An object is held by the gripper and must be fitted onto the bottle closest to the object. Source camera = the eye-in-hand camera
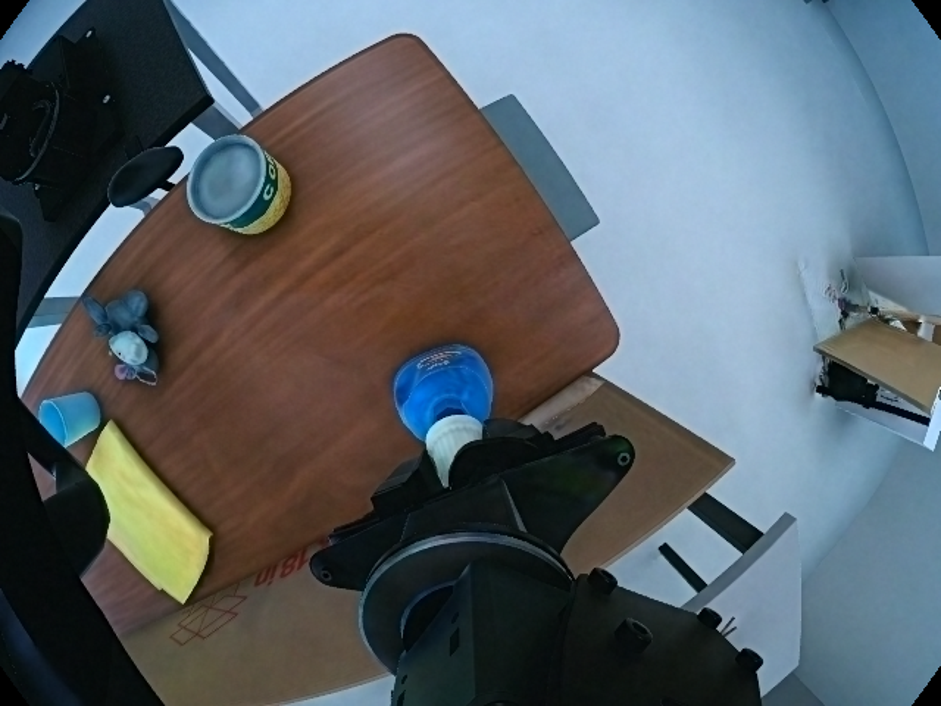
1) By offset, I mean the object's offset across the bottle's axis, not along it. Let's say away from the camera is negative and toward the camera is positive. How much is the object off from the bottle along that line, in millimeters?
+2.9 mm
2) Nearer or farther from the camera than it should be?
nearer
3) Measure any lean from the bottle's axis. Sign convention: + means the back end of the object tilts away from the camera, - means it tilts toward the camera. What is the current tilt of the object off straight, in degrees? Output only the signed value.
+25
